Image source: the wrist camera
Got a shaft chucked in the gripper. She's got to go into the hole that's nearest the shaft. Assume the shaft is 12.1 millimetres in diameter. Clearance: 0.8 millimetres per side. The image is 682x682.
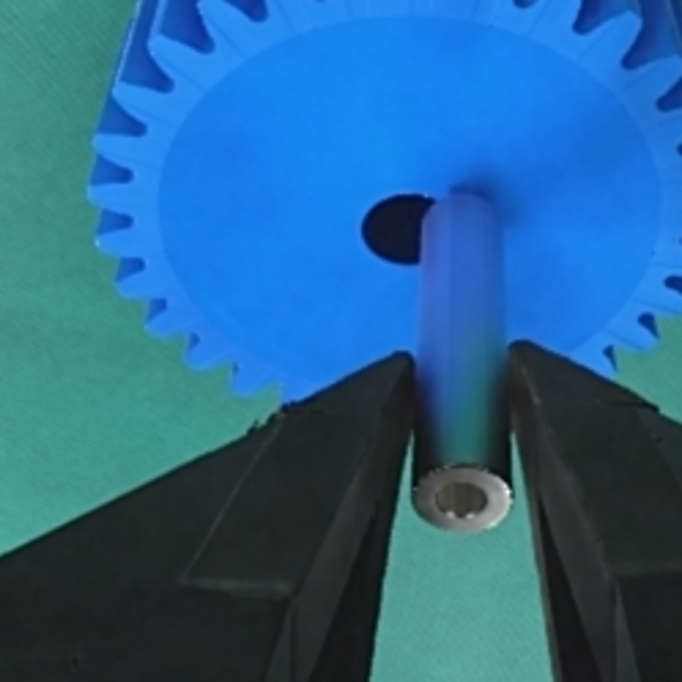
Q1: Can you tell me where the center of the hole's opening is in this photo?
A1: [409, 230]
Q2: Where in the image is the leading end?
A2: [462, 225]
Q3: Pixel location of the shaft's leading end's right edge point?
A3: [503, 225]
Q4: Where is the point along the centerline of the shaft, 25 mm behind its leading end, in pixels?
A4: [462, 337]
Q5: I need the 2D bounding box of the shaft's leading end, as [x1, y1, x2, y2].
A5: [422, 192, 503, 257]
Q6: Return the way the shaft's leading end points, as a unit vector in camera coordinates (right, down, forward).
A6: [0.03, -0.62, 0.79]
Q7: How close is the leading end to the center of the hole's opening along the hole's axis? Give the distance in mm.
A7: 4 mm
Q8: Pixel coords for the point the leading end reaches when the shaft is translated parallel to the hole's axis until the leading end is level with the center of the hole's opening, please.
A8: [461, 208]
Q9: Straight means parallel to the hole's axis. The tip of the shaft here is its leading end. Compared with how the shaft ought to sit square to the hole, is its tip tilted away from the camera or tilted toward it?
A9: Away from the camera
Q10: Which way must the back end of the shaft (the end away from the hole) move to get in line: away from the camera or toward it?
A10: Away from the camera
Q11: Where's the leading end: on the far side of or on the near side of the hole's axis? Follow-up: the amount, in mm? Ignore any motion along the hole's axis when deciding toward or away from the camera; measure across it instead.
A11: 4 mm to the near side
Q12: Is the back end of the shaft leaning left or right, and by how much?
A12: Left, 1.8°
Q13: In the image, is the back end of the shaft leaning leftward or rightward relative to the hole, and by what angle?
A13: Leftward, 1.8°
